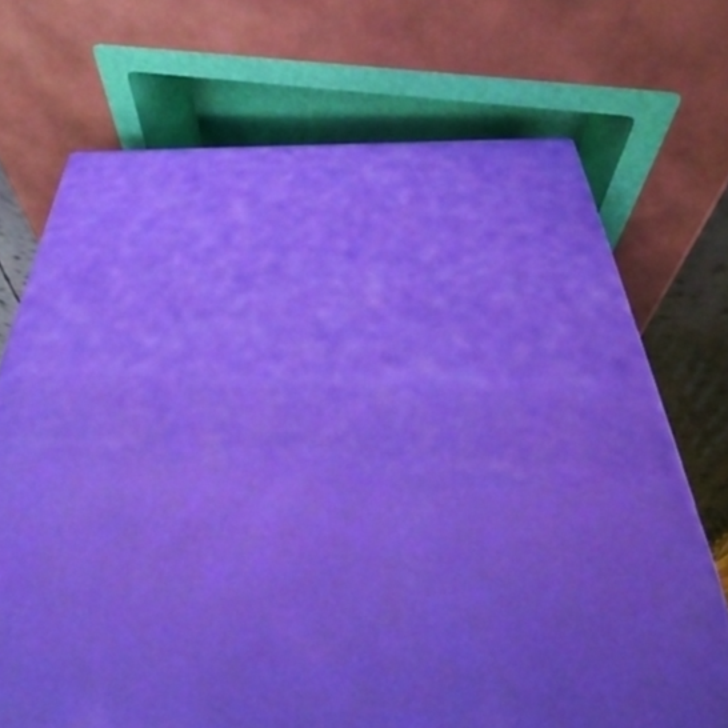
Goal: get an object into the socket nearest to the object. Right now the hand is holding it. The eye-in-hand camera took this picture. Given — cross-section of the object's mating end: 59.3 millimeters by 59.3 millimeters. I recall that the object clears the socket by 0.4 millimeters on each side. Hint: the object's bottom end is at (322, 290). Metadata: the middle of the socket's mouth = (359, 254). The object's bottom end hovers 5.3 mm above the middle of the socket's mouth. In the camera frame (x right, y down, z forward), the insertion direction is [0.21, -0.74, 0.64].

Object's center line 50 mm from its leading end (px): (324, 684)
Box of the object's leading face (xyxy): [67, 132, 573, 389]
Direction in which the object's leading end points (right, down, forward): [0.03, -0.76, 0.65]
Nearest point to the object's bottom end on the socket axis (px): (354, 282)
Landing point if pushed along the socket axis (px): (328, 262)
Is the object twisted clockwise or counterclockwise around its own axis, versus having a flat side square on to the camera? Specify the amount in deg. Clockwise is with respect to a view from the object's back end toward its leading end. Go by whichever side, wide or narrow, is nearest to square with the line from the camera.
Counterclockwise, 2°
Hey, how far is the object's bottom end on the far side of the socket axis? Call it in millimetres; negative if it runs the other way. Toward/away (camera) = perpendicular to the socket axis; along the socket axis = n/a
3.5
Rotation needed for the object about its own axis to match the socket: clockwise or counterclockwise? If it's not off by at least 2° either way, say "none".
none
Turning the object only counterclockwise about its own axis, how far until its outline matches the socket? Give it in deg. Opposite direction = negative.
-1
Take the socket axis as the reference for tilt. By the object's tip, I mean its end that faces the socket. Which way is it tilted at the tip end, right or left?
left
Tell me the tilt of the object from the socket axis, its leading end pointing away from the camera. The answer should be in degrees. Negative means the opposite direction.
1
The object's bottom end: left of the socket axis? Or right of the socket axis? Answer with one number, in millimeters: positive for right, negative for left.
-4.3
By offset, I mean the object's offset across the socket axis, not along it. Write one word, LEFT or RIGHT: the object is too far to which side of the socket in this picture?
LEFT
